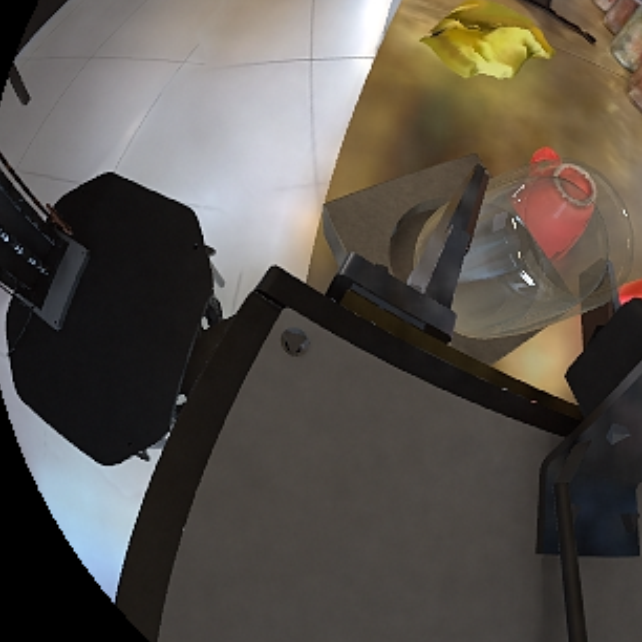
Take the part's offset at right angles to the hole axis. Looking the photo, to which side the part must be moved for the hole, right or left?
Left
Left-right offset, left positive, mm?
-11 mm
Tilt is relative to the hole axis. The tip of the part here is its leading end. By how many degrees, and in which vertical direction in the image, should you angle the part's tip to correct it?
13° down
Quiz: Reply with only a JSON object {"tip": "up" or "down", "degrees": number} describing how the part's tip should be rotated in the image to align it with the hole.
{"tip": "down", "degrees": 13}
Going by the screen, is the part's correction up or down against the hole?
The correction is up on the screen.
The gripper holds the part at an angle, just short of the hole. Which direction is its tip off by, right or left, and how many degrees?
Left, 7 degrees
